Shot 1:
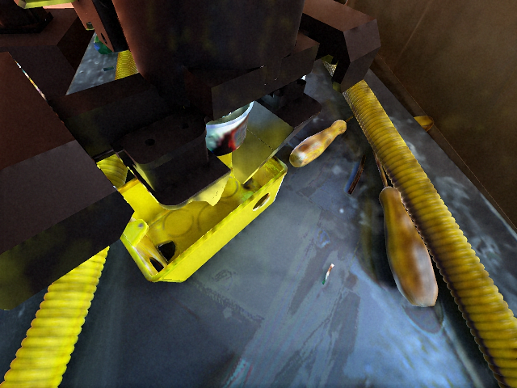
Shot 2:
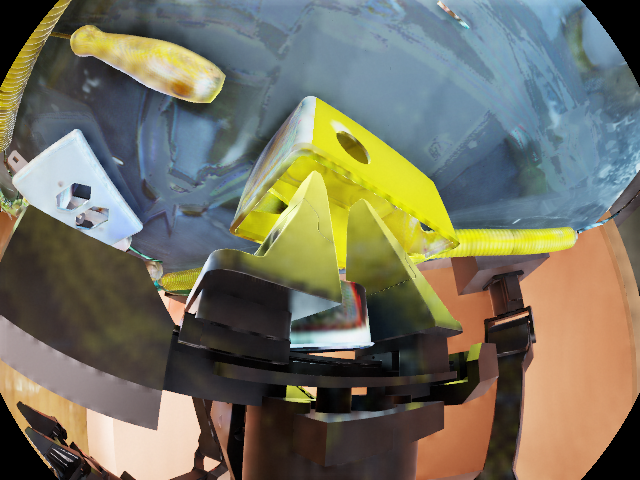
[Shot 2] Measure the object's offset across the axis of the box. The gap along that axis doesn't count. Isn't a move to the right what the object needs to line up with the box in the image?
Yes
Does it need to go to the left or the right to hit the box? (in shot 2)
right
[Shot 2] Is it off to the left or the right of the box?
left
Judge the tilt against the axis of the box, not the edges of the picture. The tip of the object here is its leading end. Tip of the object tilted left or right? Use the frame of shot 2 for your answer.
Left
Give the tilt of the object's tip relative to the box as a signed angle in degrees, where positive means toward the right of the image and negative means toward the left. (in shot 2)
-3°
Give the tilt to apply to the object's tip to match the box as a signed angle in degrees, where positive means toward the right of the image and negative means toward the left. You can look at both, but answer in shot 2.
+3°
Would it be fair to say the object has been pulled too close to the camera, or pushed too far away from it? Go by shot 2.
pulled
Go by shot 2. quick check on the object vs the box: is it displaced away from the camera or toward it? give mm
toward the camera, 10.8 mm
